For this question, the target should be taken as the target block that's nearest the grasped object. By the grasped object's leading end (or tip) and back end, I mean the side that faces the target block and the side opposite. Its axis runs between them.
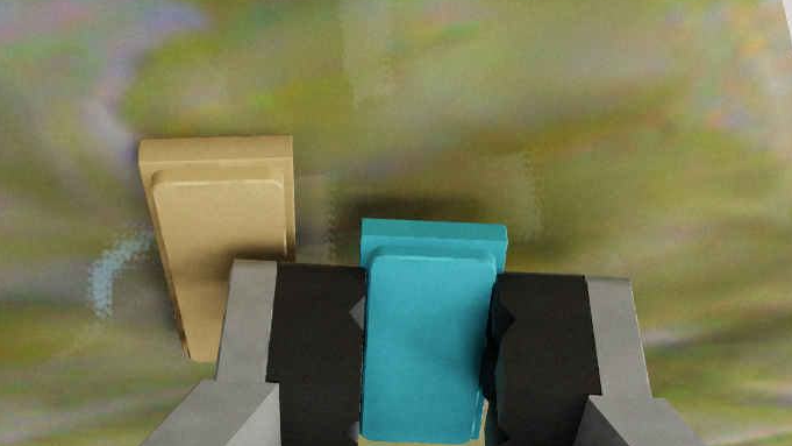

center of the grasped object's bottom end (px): (423, 326)
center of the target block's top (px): (230, 284)
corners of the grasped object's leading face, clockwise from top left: (361, 217), (505, 223), (477, 420), (351, 415)
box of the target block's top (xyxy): [146, 180, 293, 363]
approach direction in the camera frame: [-0.07, -0.84, 0.53]
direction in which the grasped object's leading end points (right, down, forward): [0.01, -0.59, 0.81]
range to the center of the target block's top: 13.8 cm
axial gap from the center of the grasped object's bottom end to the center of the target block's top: 6.6 mm
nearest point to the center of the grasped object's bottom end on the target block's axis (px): (230, 335)
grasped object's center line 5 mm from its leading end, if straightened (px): (427, 366)
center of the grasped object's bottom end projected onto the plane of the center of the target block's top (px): (418, 275)

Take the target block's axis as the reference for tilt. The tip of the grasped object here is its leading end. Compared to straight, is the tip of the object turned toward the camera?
No

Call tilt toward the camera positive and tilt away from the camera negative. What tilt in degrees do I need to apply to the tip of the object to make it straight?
+21°

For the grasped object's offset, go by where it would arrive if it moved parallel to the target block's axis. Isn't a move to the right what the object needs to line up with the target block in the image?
No

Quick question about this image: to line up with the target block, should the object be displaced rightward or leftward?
It should be displaced leftward.

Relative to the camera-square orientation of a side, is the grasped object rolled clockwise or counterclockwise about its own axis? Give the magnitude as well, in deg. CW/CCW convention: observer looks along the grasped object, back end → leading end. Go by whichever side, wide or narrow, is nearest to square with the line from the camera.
5° clockwise

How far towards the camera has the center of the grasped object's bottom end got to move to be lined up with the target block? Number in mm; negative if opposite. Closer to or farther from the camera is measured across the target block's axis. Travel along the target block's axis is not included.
0.2

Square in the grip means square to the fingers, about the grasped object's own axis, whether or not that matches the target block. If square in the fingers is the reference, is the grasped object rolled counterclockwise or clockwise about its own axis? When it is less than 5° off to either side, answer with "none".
none

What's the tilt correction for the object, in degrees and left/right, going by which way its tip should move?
5° left

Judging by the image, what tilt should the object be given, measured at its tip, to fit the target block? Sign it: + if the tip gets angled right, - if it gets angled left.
-5°
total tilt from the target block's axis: 22°
